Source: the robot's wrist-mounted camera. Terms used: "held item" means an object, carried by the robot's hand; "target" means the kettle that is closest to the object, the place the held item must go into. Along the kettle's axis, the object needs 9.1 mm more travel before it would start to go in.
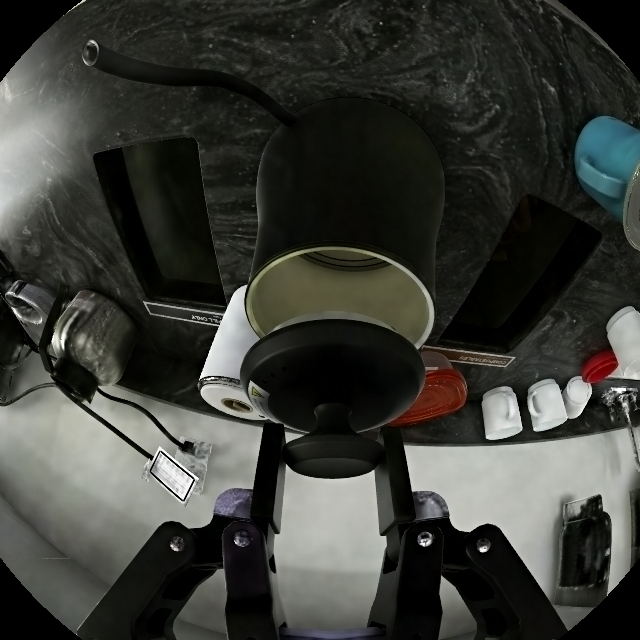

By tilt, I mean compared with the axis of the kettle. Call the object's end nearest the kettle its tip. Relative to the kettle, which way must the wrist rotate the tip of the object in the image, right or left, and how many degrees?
Right, 5 degrees
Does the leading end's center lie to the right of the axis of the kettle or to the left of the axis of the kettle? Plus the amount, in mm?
Left, 0.6 mm
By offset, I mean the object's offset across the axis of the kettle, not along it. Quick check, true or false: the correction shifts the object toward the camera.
True
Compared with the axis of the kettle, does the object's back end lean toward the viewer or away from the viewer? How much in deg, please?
Toward, 7°
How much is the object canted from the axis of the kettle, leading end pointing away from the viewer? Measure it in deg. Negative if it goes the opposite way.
+7
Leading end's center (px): [332, 367]
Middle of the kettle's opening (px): [338, 325]
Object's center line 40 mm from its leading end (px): [332, 450]
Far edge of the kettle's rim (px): [333, 369]
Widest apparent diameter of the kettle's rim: 179 px
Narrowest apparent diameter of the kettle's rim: 118 px
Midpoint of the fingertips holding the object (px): [332, 437]
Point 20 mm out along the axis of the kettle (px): [334, 366]
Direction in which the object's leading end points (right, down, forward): [0.02, -0.68, 0.73]
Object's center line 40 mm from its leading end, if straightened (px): [322, 453]
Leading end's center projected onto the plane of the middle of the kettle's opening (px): [334, 350]
